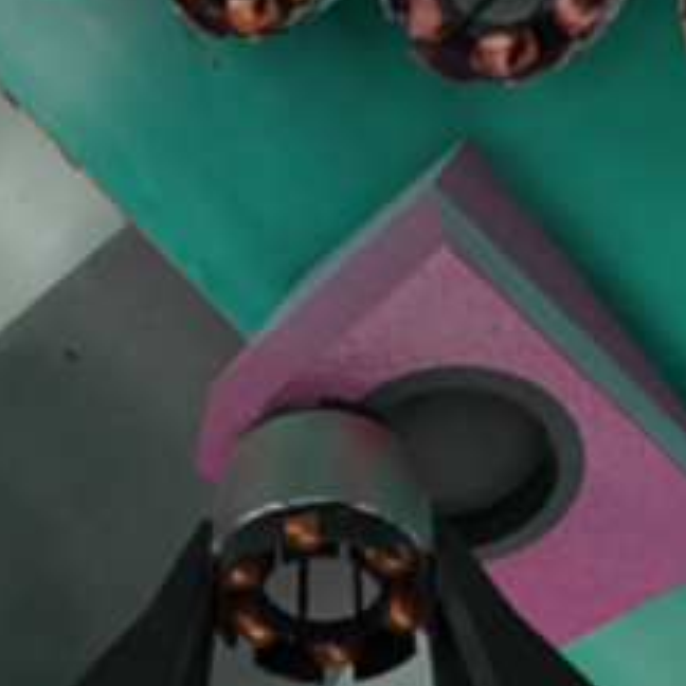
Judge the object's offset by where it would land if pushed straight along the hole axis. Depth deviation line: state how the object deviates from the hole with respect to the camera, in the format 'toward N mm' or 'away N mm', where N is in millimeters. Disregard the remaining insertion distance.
toward 8.7 mm

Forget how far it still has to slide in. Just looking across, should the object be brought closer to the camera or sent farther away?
farther away

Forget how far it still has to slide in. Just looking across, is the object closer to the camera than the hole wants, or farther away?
closer

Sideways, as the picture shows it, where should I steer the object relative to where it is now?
Further right

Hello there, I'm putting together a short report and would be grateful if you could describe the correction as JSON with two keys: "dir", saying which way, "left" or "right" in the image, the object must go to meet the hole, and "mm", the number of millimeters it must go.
{"dir": "right", "mm": 28.5}

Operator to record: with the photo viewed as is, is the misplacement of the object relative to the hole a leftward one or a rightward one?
Leftward
